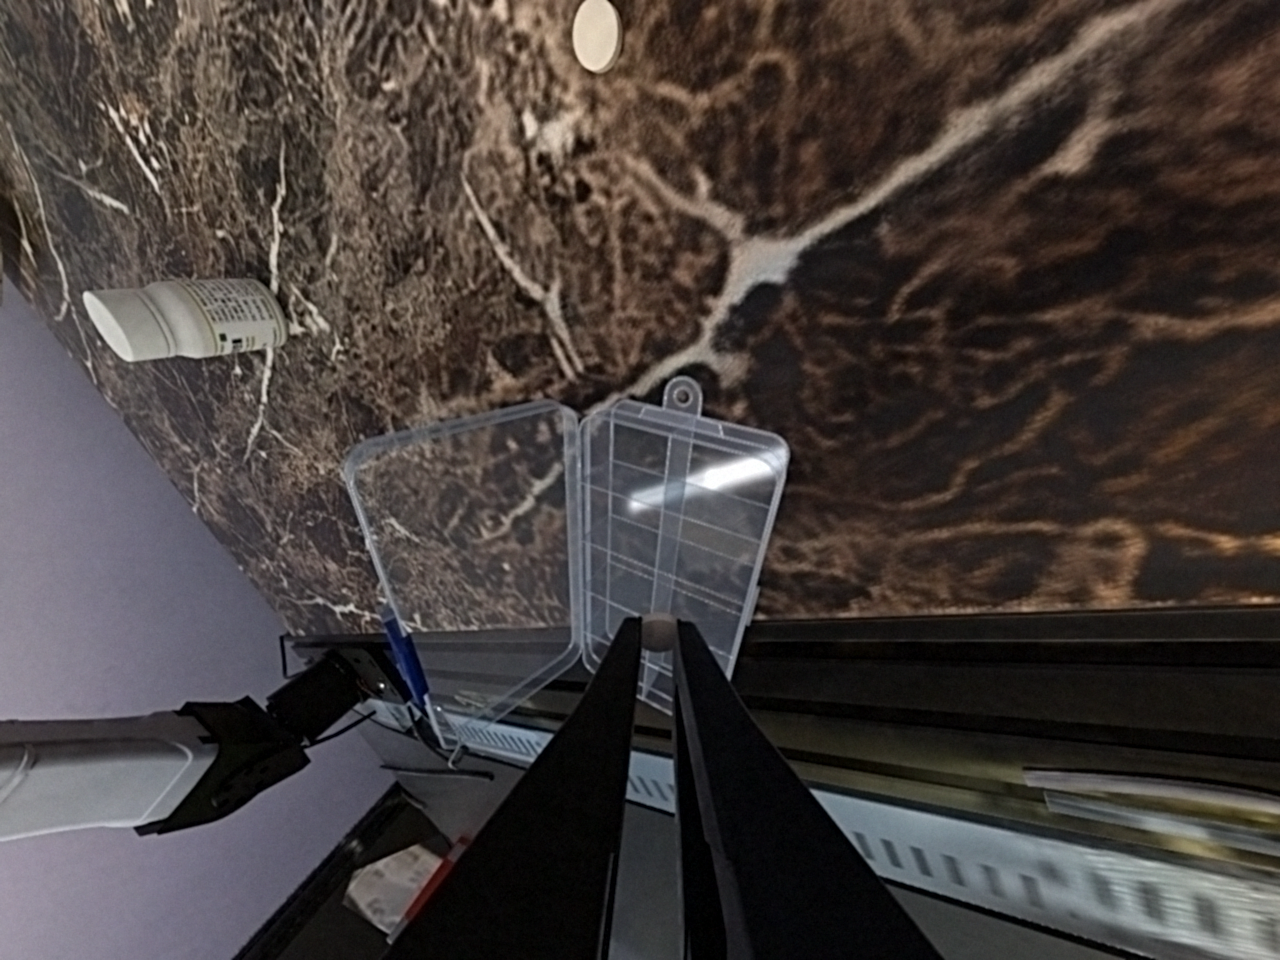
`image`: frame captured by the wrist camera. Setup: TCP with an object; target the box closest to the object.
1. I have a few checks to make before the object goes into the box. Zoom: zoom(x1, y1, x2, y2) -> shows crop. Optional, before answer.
zoom(600, 380, 900, 680)
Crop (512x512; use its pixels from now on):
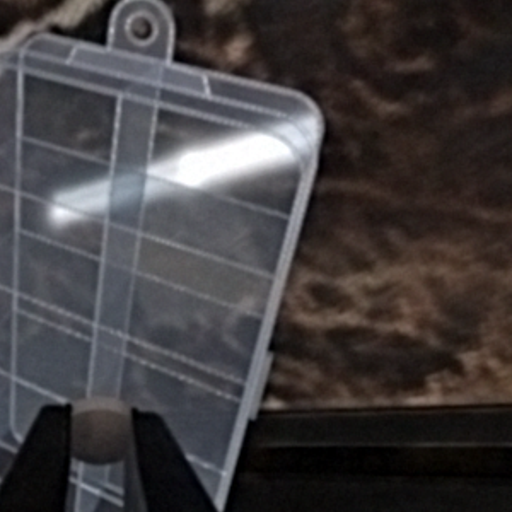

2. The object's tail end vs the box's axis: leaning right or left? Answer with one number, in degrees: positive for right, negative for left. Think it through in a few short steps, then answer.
Leading end at (99, 419)
10 mm back along its center line: (100, 474)
If it were straight, that would be at (69, 468)
The difference has a component of 29.7 px right
At about 7.21 px/mm, that's 29.7 / 7.21 = 4.1 mm
Its tail end leans asin(4.1 / 10) = 24° that way, so its leading end points left
Answer: 24

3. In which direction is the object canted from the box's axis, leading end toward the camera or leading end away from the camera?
Away

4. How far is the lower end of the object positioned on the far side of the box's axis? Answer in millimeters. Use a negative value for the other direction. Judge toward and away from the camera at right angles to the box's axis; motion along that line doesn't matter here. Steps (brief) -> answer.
Leading end at (99, 419), box at (160, 398)
Gap along the axis ≈ 27.3 mm
Pushed straight in, it lands at (161, 315)
Its miss has a component of 71.5 px toward the camera
Scale that way ≈ 3.64 px/mm
Offset = 71.5 / 3.64 = 19.6 mm
Answer: -19.6

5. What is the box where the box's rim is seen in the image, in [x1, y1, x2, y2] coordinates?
[88, 326, 245, 469]

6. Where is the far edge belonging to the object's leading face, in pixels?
(88, 445)

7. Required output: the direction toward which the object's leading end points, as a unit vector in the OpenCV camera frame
[0.02, -0.46, 0.89]

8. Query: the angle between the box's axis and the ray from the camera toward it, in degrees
49 degrees

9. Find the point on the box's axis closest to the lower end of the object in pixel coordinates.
(103, 509)
